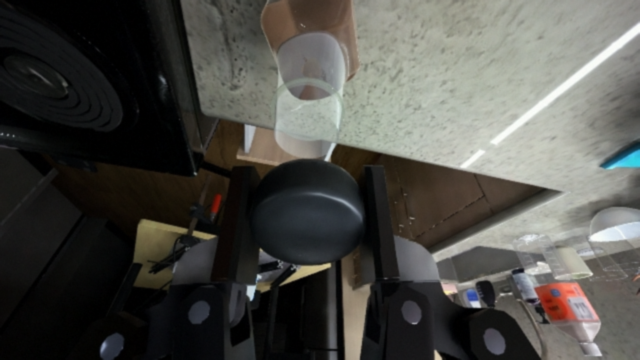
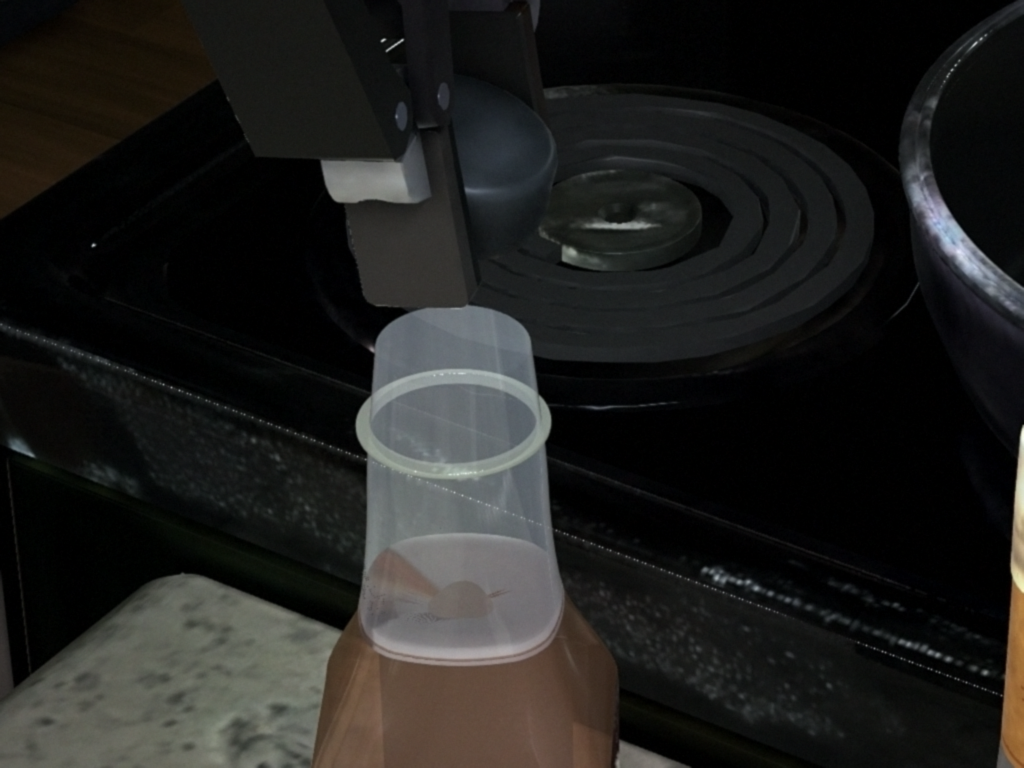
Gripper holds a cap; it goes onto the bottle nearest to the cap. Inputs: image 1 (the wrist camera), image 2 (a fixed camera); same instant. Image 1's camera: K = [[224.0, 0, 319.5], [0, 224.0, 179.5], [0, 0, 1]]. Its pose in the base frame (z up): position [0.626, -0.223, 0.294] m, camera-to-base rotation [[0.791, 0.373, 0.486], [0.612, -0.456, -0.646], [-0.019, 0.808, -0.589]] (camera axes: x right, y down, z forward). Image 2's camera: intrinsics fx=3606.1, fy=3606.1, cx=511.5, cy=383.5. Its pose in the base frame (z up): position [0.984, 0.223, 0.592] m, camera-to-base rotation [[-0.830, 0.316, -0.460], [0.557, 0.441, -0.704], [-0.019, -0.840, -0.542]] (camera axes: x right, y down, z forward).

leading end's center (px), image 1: (309, 201)
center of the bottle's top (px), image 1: (306, 137)
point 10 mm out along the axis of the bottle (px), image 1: (305, 153)
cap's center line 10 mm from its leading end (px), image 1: (308, 221)
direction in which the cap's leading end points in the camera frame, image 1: [-0.01, -0.60, 0.80]
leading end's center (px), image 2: (441, 195)
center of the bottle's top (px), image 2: (453, 343)
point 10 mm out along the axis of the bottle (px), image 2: (451, 299)
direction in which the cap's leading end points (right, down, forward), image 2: [-0.25, 0.74, 0.62]
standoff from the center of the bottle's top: 35.0 mm
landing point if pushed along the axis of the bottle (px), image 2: (446, 350)
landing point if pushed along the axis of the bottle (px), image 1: (312, 138)

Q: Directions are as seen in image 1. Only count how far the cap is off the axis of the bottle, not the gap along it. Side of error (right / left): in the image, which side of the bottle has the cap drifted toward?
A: Right

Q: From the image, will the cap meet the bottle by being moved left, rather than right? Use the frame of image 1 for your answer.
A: Yes

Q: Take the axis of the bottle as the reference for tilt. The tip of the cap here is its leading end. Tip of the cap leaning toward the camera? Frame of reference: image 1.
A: No

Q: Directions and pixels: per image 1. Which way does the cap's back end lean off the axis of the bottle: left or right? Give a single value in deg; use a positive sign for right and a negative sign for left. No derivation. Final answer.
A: 0
